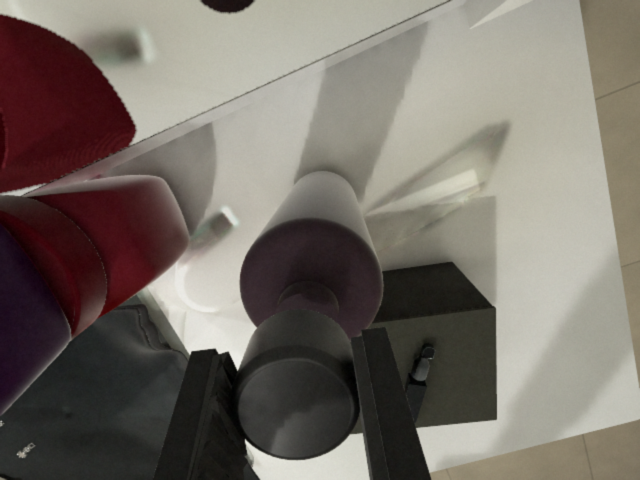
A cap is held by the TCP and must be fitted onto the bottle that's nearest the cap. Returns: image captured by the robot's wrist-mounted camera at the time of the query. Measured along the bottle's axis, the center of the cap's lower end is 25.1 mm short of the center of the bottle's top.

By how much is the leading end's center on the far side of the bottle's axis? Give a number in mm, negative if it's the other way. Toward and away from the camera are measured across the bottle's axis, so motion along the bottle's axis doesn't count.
-3.1
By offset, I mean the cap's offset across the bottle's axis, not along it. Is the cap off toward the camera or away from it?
toward
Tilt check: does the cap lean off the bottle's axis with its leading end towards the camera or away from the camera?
away
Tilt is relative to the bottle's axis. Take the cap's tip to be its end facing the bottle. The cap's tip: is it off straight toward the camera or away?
Away, by 5°.
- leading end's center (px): (299, 357)
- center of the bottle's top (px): (306, 322)
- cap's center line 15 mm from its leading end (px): (296, 388)
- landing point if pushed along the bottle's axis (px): (305, 315)
